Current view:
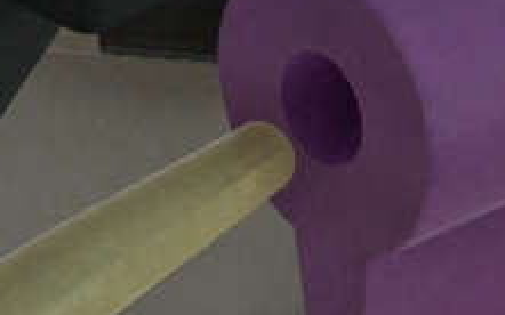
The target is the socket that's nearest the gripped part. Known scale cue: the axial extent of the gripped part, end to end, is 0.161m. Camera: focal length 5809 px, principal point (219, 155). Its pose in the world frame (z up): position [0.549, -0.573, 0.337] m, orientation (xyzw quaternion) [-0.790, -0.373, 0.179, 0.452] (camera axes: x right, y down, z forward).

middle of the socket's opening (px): (321, 109)
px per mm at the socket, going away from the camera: 6.0
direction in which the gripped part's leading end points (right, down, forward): [0.62, -0.41, 0.66]

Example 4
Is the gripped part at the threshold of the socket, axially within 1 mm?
no
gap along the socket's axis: 5.5 mm
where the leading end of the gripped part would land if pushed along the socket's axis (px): (314, 132)
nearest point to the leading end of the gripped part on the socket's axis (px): (280, 126)

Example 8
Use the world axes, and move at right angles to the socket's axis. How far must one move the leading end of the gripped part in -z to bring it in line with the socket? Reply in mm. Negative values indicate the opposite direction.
-3.1

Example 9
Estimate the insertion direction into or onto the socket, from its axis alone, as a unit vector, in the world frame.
[0.00, 1.00, 0.00]

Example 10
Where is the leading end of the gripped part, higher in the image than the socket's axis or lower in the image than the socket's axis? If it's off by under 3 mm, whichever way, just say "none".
none

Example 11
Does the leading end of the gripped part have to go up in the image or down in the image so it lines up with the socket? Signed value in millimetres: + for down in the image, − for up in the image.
-1.9

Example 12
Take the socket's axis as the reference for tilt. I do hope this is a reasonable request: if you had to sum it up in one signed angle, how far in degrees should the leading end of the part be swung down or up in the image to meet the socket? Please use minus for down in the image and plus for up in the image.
-8°

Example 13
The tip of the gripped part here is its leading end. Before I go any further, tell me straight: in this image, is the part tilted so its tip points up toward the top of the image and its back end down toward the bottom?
Yes

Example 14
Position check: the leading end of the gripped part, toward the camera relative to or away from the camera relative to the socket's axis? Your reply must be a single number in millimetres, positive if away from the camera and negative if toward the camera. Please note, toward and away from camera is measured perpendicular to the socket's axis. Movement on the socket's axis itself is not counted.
+2.6

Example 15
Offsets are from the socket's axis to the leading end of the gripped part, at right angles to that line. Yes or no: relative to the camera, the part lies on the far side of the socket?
Yes

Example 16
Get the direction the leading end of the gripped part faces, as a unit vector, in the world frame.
[-0.18, 0.98, 0.04]

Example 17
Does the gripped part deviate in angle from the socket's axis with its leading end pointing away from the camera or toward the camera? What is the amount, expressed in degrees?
6 deg away

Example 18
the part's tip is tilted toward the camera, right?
no
